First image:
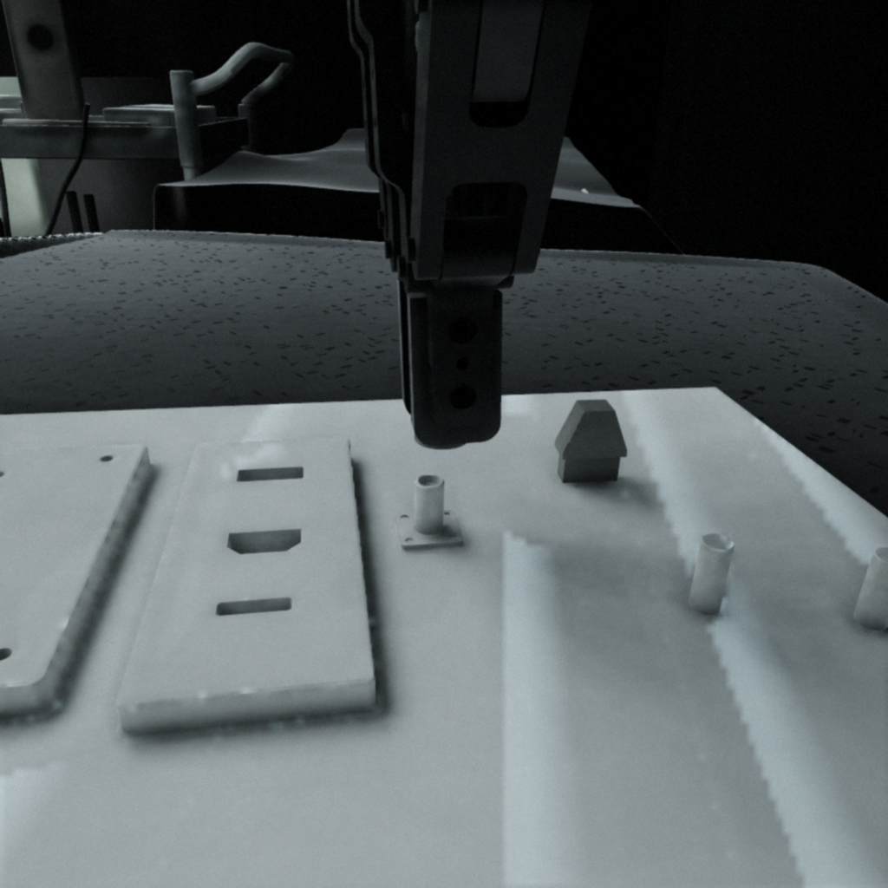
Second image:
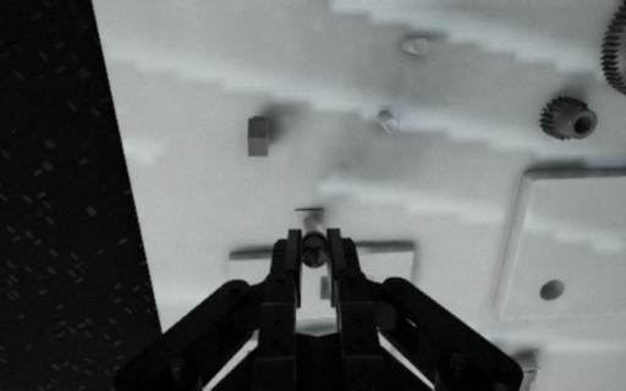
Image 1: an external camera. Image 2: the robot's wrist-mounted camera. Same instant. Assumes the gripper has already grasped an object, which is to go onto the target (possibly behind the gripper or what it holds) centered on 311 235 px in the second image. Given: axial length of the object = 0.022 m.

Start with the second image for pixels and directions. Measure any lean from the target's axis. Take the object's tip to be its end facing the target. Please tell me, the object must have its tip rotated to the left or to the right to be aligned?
To the left.
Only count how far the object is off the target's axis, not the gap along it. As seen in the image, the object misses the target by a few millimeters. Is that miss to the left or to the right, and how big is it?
To the right, 1.0 mm
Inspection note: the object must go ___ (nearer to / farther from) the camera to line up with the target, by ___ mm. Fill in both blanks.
Farther from, 3.0 mm
